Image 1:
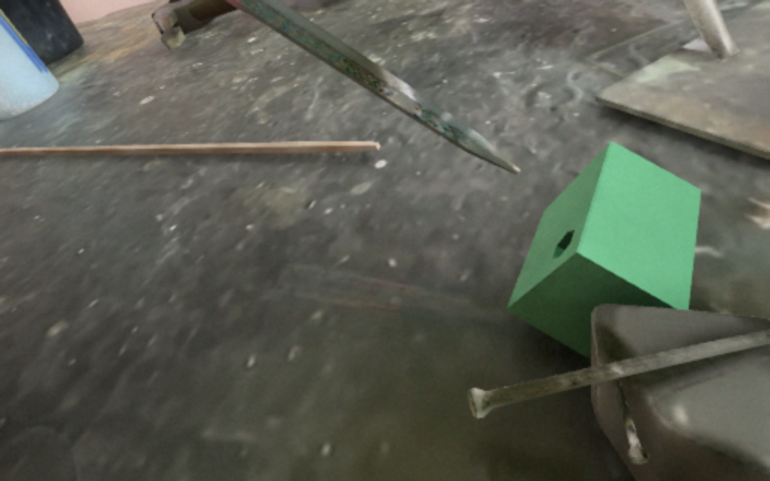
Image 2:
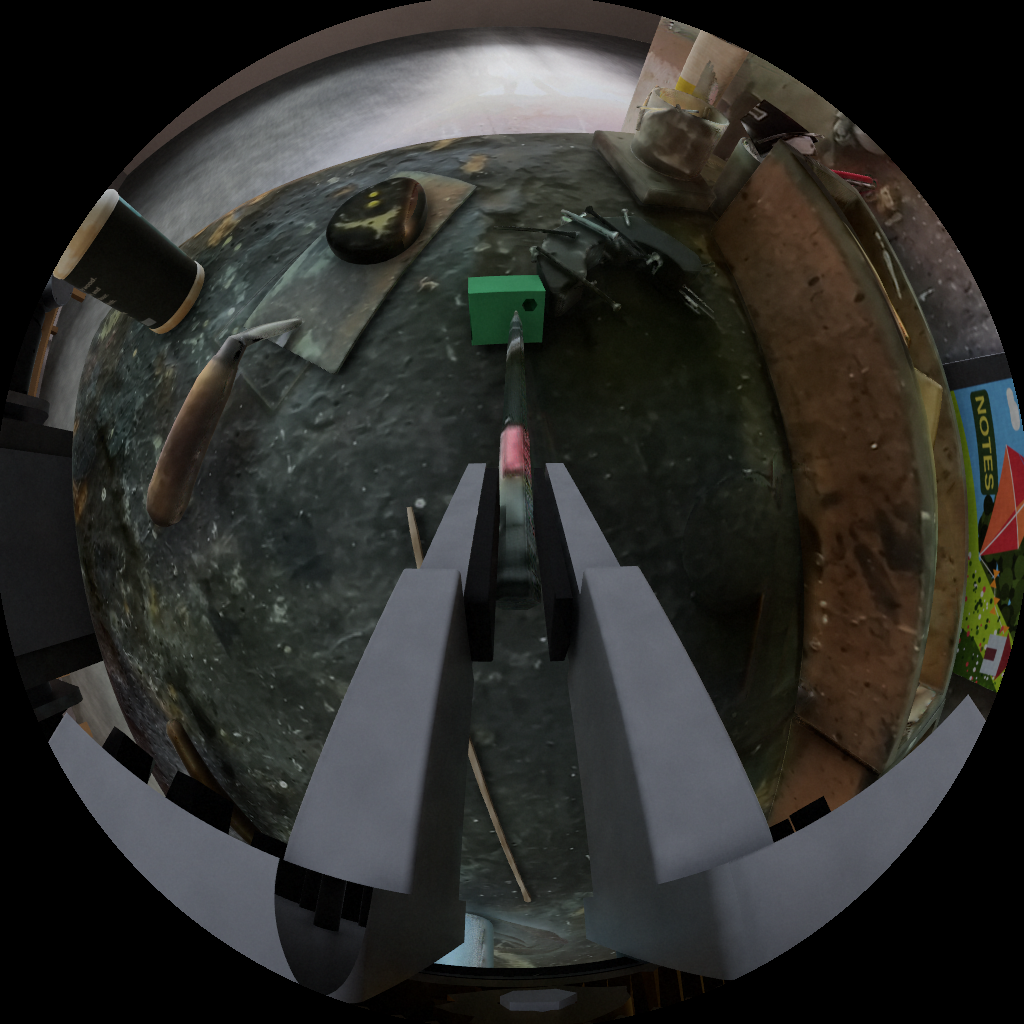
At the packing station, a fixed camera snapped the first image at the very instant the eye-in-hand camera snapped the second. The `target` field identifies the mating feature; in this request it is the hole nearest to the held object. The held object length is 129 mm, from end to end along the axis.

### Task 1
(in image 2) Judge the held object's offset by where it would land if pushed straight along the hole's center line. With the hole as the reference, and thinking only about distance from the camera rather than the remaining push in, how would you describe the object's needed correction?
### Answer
Further from the camera

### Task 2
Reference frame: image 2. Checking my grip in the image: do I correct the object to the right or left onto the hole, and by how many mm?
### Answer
Right, 7 mm

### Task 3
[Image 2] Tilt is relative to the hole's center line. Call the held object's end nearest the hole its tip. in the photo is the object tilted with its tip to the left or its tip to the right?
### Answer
right

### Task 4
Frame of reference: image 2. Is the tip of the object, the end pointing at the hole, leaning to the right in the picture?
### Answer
Yes
